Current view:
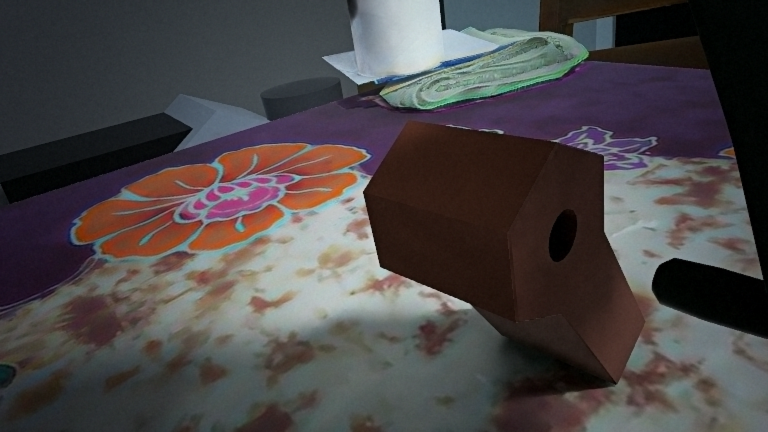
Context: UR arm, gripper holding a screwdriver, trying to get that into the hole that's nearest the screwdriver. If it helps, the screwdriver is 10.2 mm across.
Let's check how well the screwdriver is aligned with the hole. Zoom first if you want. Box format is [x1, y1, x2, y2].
[430, 102, 760, 432]
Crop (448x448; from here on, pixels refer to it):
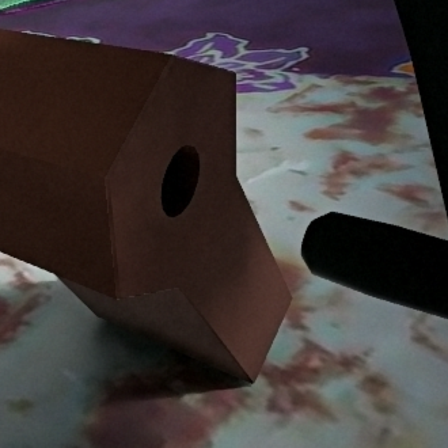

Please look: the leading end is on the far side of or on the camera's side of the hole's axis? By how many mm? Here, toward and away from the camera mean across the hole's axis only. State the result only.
camera's side, 8.0 mm

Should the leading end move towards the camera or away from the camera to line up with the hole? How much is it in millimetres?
away, 8.0 mm

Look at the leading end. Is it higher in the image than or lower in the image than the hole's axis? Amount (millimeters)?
lower, 3.4 mm

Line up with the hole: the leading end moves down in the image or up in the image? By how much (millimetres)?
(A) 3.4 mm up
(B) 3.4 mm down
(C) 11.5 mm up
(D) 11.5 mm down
A

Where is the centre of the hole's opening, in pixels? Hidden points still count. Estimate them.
(180, 181)

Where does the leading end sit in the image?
(309, 239)

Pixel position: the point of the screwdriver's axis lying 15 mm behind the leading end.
(426, 273)

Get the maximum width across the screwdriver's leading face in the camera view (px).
59 px

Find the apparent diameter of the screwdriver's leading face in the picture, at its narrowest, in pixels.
17 px

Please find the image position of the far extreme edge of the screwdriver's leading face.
(317, 241)

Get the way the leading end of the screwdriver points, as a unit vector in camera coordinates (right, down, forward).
[-0.71, -0.23, 0.66]

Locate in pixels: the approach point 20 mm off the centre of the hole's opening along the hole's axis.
(297, 212)

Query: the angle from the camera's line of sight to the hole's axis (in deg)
64.3°

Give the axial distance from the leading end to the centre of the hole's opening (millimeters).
25.2 mm

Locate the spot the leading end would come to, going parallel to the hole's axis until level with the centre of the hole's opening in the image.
(154, 194)

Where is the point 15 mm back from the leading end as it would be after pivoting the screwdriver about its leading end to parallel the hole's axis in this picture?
(425, 272)

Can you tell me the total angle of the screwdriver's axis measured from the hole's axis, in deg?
1.5°
